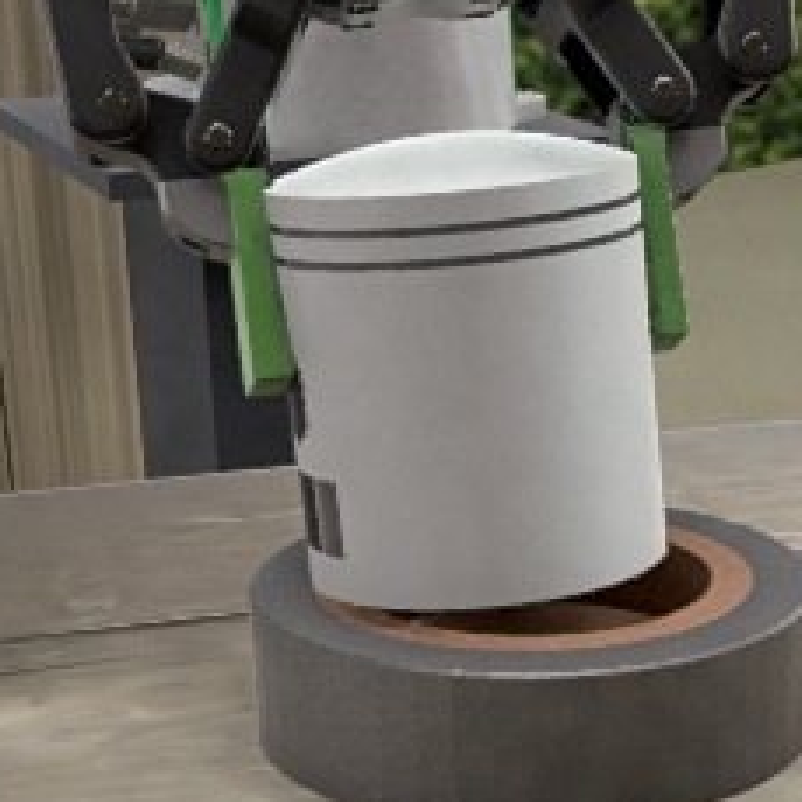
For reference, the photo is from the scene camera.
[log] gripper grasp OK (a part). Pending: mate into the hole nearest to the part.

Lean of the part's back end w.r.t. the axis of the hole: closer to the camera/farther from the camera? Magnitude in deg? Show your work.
If it were straight, the part would be seen about 72° from end-on
It's seen about 76° from end-on
Its back end leans 76 - 72 = 4° farther from the camera, so its bottom points closer to the camera
=> 4° farther
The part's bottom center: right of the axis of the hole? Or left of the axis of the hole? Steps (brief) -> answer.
Bottom at [489, 561], hole at [533, 576]
Gap along the axis ≈ 3.5 mm
Pushed straight in, it lands at [489, 578]
Its miss has a component of 44.0 px left
Scale that way ≈ 5.13 px/mm
Offset = 44.0 / 5.13 = 8.6 mm
=> Left
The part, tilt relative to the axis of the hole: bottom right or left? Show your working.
Bottom at [489, 561]
50 mm back along its center line: [462, 301]
If it were straight, that would be at [482, 303]
The difference has a component of 20.2 px left
At about 5.36 px/mm, that's 20.2 / 5.36 = 3.8 mm
Its back end leans asin(3.8 / 50) = 4° that way, so its bottom points right
=> Right
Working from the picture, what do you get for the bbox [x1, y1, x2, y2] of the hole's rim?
[353, 524, 712, 635]
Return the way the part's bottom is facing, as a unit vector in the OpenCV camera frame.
[0.08, 0.93, 0.36]
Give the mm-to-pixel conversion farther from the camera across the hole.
1.6
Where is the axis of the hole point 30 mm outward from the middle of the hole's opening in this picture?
[531, 425]
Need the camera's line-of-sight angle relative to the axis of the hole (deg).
72
